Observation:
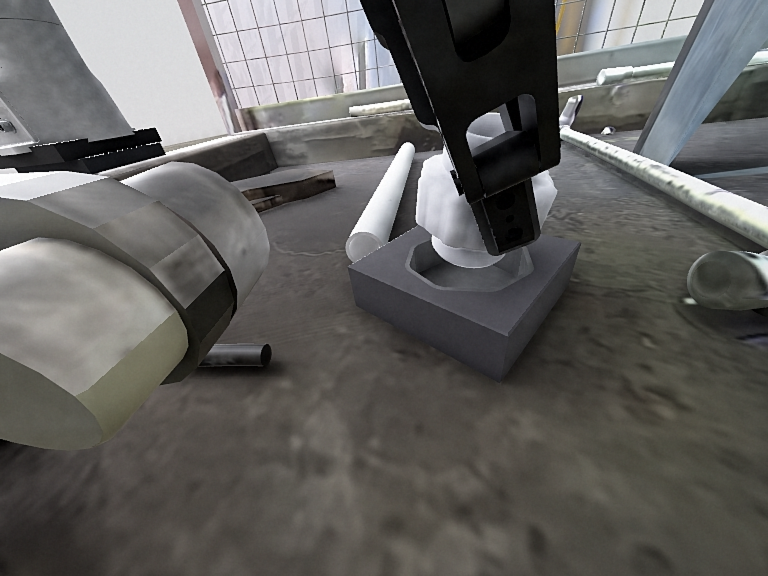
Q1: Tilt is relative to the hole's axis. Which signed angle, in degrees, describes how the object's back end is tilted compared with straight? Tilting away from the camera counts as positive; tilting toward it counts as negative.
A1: -9.1°
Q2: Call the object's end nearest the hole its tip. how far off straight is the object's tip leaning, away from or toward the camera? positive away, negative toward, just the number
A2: +9.1°
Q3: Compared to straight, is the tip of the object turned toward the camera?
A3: No
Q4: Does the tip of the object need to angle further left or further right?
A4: Further right
